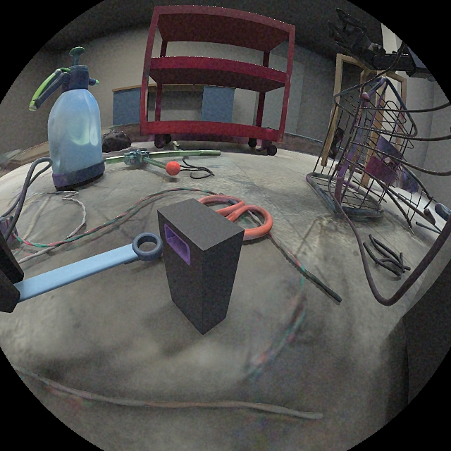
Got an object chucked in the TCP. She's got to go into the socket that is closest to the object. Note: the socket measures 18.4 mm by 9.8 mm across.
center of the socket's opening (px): x=176, y=243
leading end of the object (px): x=161, y=241
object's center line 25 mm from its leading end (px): x=109, y=259
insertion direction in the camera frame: [0.71, -0.32, 0.63]
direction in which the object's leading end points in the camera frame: [0.78, -0.28, 0.56]
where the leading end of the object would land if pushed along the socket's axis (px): x=172, y=236

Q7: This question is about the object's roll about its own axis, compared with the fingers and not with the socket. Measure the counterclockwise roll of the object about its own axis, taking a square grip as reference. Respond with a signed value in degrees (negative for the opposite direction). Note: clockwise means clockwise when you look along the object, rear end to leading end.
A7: -11

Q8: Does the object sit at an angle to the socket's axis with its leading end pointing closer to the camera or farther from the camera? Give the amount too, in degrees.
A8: 5 degrees closer

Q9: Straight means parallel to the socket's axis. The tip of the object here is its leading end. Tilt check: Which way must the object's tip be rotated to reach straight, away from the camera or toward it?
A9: The tip must be rotated 5° away from the camera.

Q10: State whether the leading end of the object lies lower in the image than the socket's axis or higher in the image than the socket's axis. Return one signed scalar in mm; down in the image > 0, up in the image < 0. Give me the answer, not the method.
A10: -3

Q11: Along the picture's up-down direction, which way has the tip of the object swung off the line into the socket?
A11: Downward

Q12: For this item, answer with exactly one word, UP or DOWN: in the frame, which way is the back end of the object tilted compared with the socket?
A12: UP

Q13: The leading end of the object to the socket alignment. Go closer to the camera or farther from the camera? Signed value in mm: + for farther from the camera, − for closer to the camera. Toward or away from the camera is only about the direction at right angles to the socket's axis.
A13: -1
